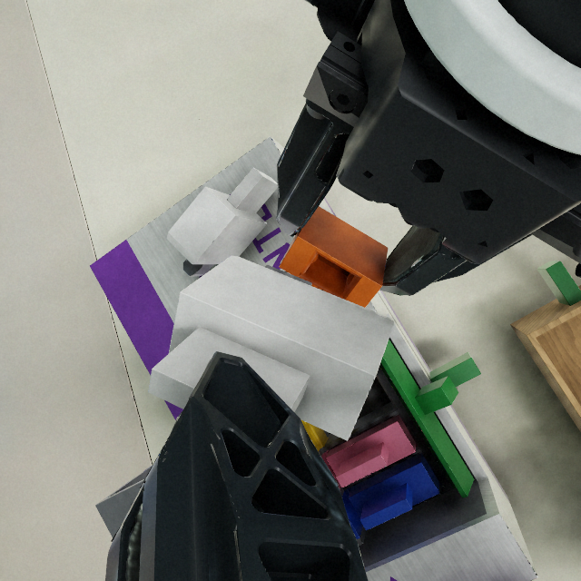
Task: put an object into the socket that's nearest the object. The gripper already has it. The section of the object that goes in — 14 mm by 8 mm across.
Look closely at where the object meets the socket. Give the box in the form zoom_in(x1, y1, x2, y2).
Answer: zoom_in(150, 100, 450, 400)
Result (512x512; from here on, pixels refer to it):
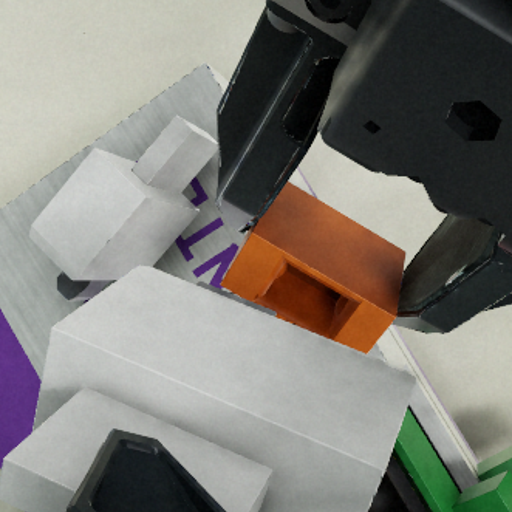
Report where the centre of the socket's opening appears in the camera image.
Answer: (306, 300)
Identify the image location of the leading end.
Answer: (237, 310)
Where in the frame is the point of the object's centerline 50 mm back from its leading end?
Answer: (95, 462)
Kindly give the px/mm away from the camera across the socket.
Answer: 4.4
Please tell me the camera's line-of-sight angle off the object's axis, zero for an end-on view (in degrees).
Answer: 29.0°
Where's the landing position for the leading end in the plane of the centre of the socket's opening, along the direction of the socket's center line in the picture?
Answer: (264, 248)
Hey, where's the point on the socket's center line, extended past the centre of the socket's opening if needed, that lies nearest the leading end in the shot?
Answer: (285, 366)
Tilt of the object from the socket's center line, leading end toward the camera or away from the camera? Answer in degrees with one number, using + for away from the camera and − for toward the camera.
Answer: 7.7
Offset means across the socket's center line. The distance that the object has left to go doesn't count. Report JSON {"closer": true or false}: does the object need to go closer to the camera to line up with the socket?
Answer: {"closer": false}
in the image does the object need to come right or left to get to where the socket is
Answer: right
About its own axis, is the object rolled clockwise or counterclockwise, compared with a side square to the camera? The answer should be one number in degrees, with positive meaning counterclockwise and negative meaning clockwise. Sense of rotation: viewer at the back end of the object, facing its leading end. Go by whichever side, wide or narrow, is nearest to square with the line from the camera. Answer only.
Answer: 23.7
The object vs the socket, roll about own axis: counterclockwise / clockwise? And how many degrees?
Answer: counterclockwise, 14.3°
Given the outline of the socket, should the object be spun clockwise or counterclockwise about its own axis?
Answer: clockwise
